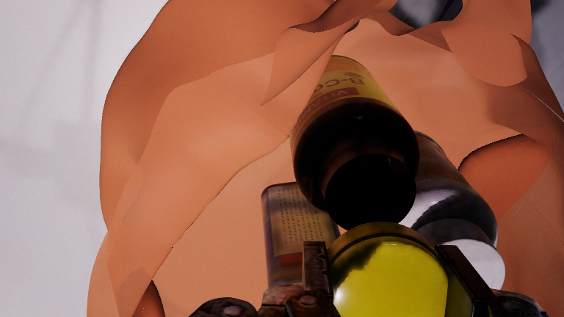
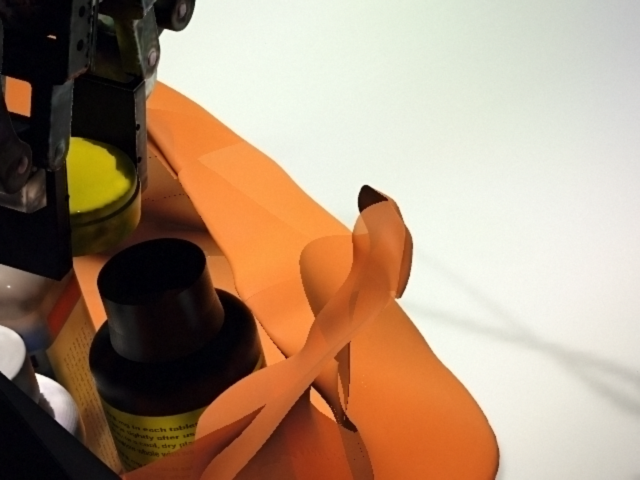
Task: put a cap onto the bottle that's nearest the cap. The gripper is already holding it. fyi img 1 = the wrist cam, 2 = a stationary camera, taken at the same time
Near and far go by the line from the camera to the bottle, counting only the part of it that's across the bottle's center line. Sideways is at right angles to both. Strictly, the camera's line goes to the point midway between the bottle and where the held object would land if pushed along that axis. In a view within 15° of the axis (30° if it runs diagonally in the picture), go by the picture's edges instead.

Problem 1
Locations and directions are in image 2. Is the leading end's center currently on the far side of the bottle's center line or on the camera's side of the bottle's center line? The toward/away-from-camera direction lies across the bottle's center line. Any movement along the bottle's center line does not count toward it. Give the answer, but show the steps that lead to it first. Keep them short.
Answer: Image 2: leading end at [69, 215], bottle at [151, 271]
Image 1: leading end at [379, 278], bottle at [370, 195]
Let g be the gap along the axis, d the offset away from image 2's camera, and s the offset to the right in image 2
s ≈ -17.4 mm
In image 2 it looks 21.3 mm out along the axis: 0.83 g + 0.56 d + 0.01 s = 21.3
In image 1 it looks -8.0 mm across the axis (right is positive): -0.97 d - 0.23 s = -8.0
Solving: g = 17.5 mm, d = 12.4 mm
Answer: far side

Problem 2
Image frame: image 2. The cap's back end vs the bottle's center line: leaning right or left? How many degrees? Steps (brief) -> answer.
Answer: Leading end at [69, 215]
10 mm back along its center line: [67, 186]
If it were straight, that would be at [60, 186]
The difference has a component of 6.5 px right
At about 3.62 px/mm, that's 6.5 / 3.62 = 1.8 mm
Its back end leans asin(1.8 / 10) = 10° that way, so its leading end points left
Answer: 10° right

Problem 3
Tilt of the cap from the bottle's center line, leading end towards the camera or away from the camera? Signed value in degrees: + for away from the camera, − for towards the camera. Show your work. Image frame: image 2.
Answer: If it were straight, the cap would be seen about 58° from end-on
It's seen about 55° from end-on
Its back end leans 58 - 55 = 3° towards the camera, so its leading end points away from the camera
Answer: +3
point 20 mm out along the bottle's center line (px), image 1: [384, 227]
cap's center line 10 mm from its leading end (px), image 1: [384, 293]
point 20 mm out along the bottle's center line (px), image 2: [134, 213]
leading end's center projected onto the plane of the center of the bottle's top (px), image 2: [85, 265]
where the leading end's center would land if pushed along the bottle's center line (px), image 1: [368, 247]

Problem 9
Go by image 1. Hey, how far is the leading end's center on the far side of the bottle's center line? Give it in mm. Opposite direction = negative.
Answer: +20.1

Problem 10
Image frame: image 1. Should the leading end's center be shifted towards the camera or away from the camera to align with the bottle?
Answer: towards
